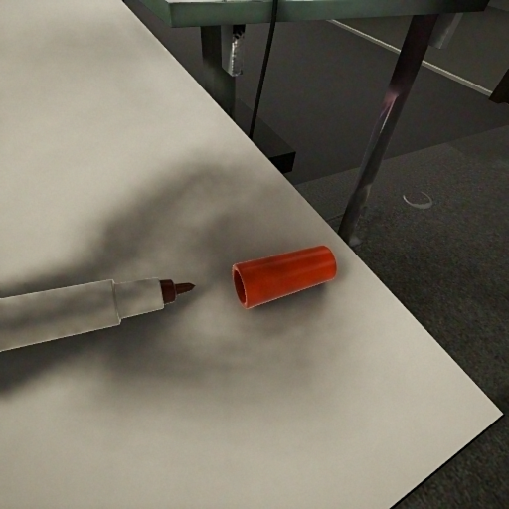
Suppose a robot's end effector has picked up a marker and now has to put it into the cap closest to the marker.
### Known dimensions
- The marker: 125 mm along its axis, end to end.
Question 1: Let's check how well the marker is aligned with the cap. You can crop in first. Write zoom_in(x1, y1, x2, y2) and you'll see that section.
zoom_in(100, 210, 260, 370)
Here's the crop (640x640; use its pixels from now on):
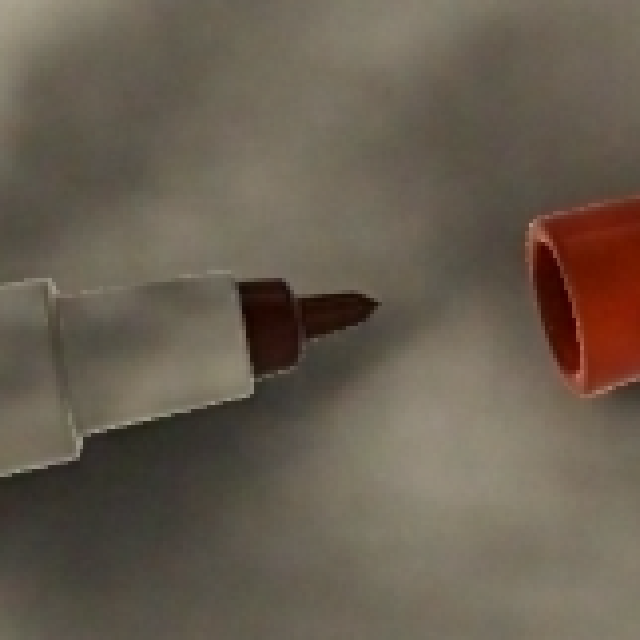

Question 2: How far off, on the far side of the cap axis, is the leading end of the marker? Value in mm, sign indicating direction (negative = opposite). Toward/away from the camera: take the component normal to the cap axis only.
5

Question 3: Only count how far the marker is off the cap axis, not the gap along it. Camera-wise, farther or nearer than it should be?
Farther

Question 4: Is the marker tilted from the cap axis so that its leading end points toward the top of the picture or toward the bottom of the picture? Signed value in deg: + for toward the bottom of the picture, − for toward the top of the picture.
4

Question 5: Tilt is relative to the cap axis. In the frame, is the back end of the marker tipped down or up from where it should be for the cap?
up

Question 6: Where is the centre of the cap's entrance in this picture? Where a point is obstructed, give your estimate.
(555, 308)

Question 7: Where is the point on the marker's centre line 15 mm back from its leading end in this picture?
(206, 338)

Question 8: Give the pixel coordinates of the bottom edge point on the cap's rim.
(573, 374)

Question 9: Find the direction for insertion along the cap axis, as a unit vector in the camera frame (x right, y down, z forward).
[0.93, -0.23, 0.29]

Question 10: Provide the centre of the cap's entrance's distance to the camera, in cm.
10.8 cm

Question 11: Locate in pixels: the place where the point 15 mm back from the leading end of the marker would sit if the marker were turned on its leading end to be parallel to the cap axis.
(209, 349)

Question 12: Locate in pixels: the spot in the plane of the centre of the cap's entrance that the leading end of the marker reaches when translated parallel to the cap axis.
(531, 263)
